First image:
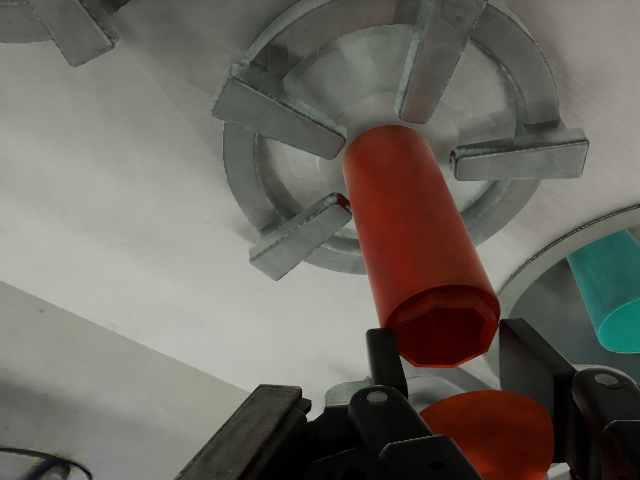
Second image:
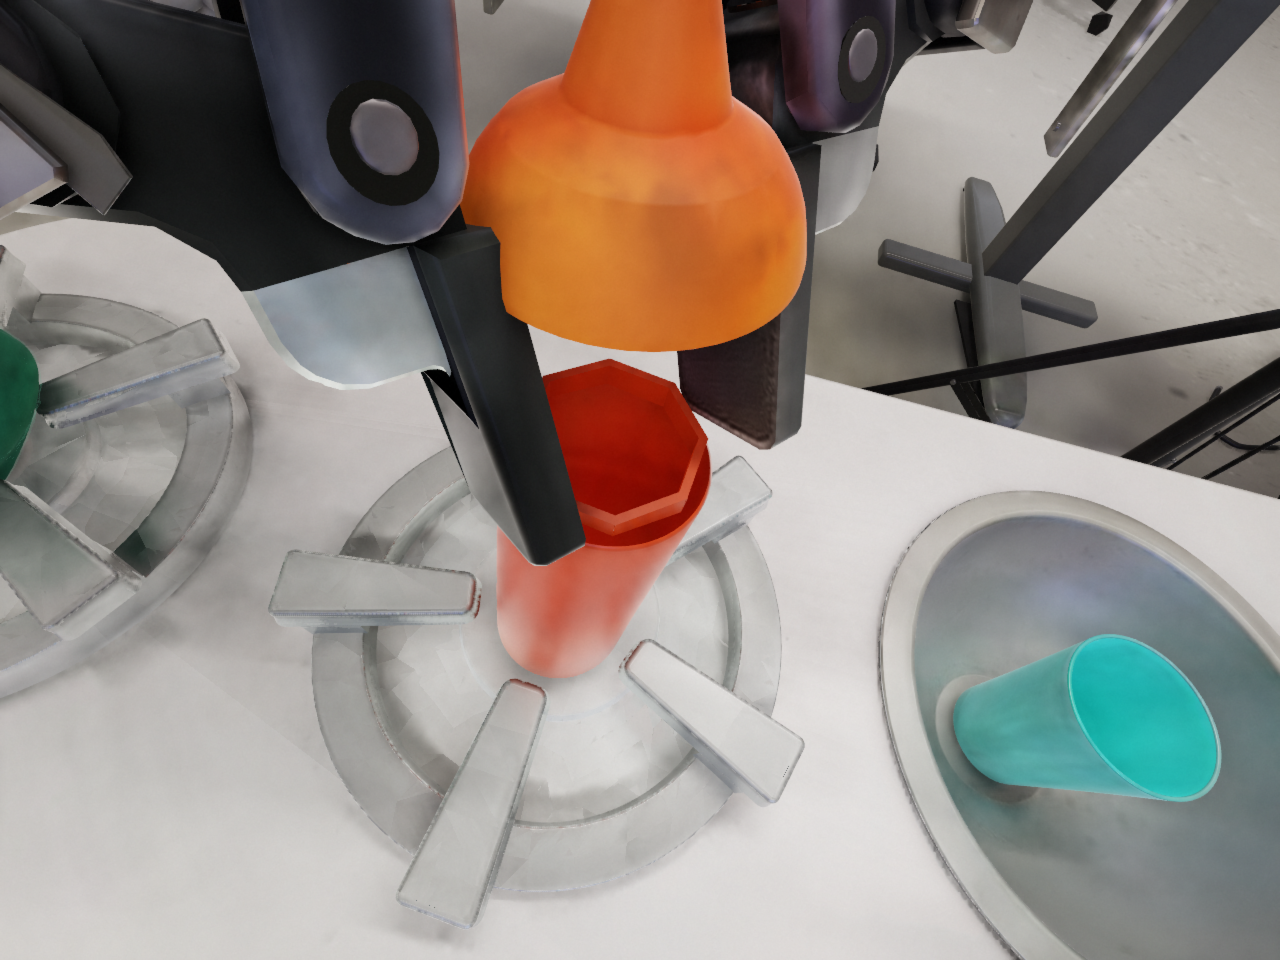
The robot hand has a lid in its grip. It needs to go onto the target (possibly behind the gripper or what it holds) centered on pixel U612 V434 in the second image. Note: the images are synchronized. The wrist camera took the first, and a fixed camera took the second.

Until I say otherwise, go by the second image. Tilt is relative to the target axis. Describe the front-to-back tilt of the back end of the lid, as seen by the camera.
Leaning away from the camera
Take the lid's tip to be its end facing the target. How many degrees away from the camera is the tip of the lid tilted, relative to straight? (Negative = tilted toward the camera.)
-5°
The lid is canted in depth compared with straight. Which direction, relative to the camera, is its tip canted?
Toward the camera
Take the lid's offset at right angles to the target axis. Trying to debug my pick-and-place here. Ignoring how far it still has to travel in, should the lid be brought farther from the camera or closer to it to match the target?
Closer
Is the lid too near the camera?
No
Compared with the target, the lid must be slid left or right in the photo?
Right
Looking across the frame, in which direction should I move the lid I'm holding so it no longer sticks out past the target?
To the right.
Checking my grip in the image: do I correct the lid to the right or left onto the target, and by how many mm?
Right, 2 mm
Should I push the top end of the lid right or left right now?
Right
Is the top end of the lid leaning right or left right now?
Left
